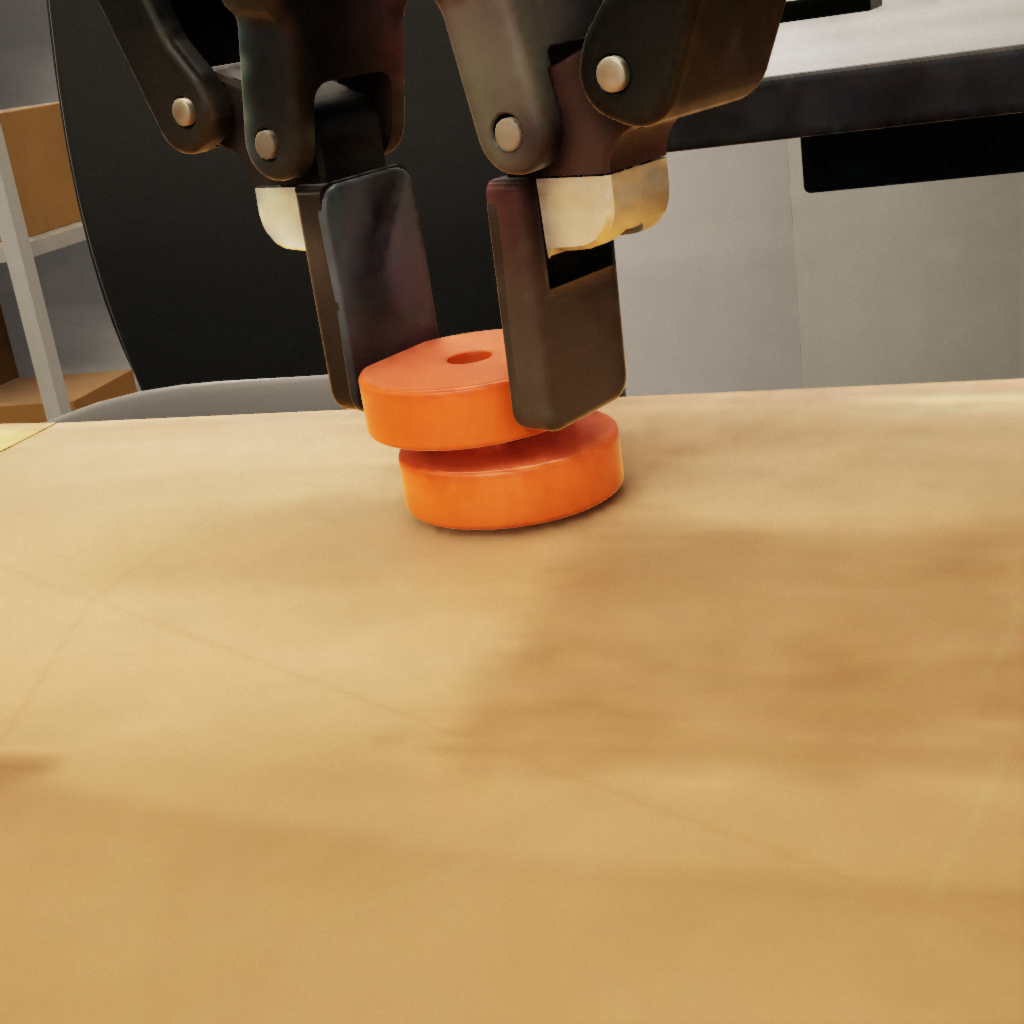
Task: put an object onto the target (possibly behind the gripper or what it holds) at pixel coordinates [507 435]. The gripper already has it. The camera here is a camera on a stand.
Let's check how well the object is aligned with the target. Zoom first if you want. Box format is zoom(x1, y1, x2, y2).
zoom(190, 220, 660, 690)
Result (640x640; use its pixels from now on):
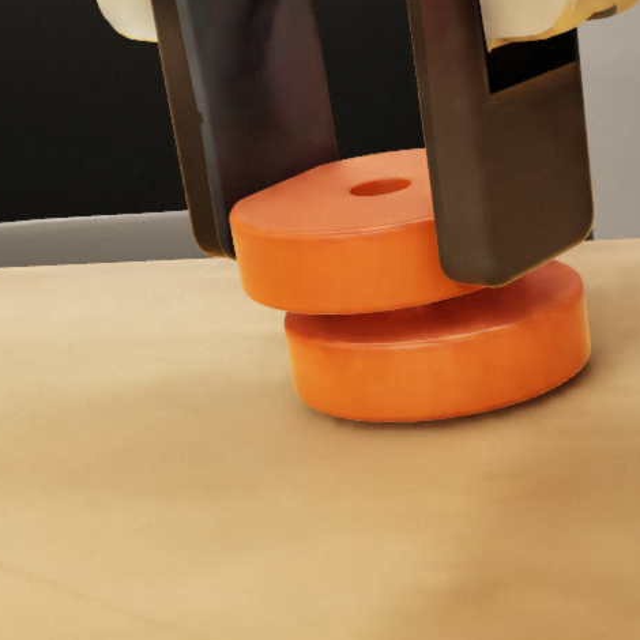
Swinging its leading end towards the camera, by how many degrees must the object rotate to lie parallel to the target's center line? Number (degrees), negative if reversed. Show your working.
Leading end at (394,267)
10 mm back along its center line: (381,187)
If it were straight, that would be at (382,187)
The difference has a component of 0.3 px nearer to the camera
At about 1.9 px/mm, that's 0.3 / 1.9 = 0.2 mm
Its tail end leans asin(0.2 / 10) = 1° that way, so its leading end points further from the camera
So: 1
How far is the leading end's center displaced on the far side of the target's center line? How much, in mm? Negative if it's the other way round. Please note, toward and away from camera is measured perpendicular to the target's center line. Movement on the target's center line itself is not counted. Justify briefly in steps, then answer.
Leading end at (394,267), target at (432,294)
Gap along the axis ≈ 4.4 mm
Pushed straight on, it lands at (399,302)
Its miss has a component of 3.4 px nearer to the camera
Scale that way ≈ 2.32 px/mm
Offset = 3.4 / 2.32 = 1.5 mm
So: -1.5
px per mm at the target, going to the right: 8.2
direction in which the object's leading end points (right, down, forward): [0.14, 0.93, 0.35]
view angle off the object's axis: 74°
